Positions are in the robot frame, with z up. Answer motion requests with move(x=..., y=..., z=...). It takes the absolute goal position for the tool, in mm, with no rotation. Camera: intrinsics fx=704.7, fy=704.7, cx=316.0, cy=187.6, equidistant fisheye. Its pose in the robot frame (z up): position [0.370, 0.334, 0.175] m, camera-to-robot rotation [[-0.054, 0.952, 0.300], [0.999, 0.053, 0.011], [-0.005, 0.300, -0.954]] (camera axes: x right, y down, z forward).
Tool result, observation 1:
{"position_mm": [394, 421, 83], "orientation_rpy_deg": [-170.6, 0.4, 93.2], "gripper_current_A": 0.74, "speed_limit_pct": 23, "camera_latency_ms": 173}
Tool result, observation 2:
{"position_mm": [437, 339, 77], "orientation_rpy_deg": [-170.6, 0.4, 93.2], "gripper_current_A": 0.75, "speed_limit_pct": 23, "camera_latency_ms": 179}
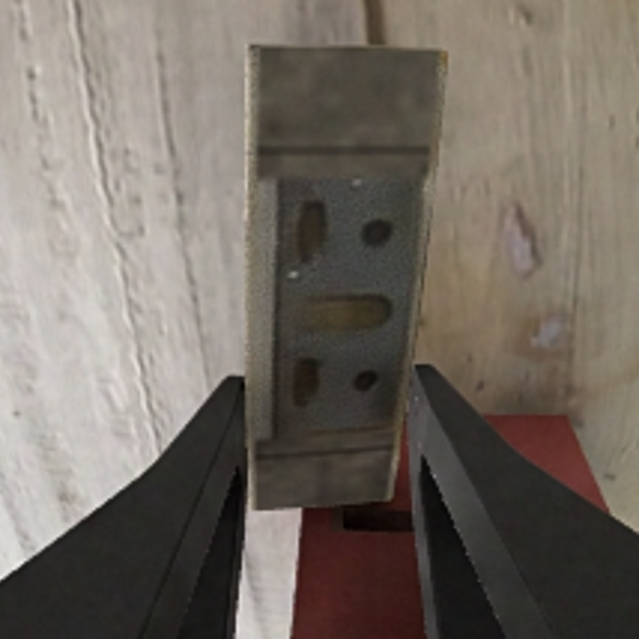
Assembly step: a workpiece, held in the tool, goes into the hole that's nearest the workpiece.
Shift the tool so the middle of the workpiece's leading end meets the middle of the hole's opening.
move(x=438, y=358, z=81)
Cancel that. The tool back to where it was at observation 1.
move(x=394, y=421, z=83)
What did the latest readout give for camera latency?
179 ms
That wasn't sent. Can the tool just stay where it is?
move(x=437, y=339, z=77)
